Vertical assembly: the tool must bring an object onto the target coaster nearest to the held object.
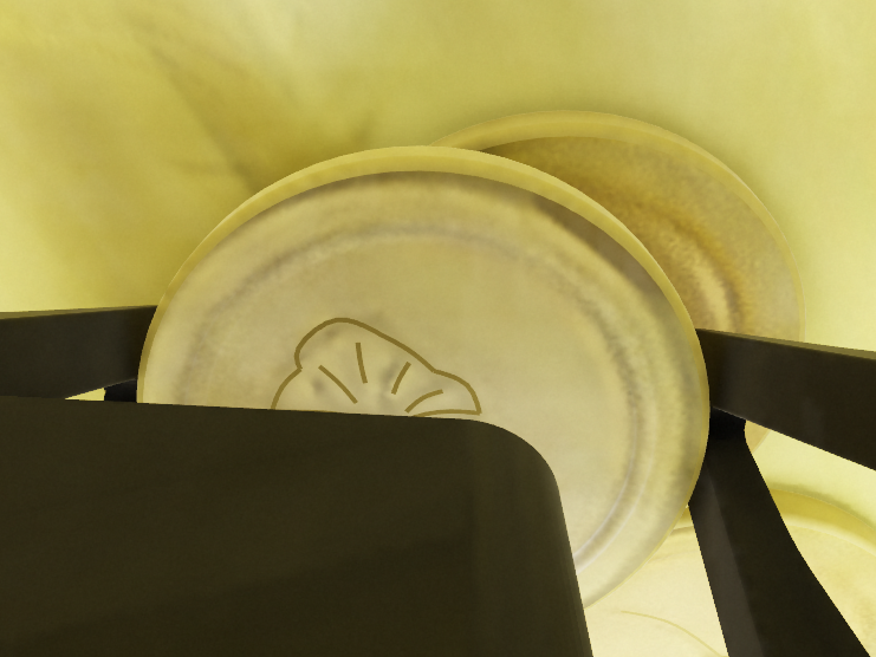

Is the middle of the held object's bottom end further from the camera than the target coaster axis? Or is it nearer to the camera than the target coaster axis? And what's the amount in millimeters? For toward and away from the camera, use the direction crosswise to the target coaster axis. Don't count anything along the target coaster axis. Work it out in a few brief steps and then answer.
Leading end at (417, 416), target coaster at (544, 375)
Gap along the axis ≈ 12.8 mm
Pushed straight on, it lands at (420, 369)
Its miss has a component of 10.9 px nearer to the camera
Scale that way ≈ 5.18 px/mm
Offset = 10.9 / 5.18 = 2.1 mm
So: nearer, 2.1 mm
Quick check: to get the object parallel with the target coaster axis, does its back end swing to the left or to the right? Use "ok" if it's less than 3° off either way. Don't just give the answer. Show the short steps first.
Leading end at (417, 416)
10 mm back along its center line: (415, 452)
If it were straight, that would be at (413, 459)
The difference has a component of 1.7 px to the right
At about 7.21 px/mm, that's 1.7 / 7.21 = 0.2 mm
Its back end leans asin(0.2 / 10) = 1° that way, so its leading end points to the left
So: ok
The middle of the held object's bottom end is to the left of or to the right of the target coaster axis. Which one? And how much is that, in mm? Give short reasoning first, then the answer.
Leading end at (417, 416), target coaster at (544, 375)
Gap along the axis ≈ 12.8 mm
Pushed straight on, it lands at (420, 369)
Its miss has a component of 122.9 px to the left
Scale that way ≈ 6.24 px/mm
Offset = 122.9 / 6.24 = 19.7 mm
So: left, 19.7 mm
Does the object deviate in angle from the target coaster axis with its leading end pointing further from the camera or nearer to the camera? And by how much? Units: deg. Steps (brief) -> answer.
If it were straight, the object would be seen about 36° from end-on
It's seen about 30° from end-on
Its back end leans 36 - 30 = 6° nearer to the camera, so its leading end points further from the camera
So: further, 6°
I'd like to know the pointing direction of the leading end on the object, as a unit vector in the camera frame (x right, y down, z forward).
[0.07, -0.47, 0.88]
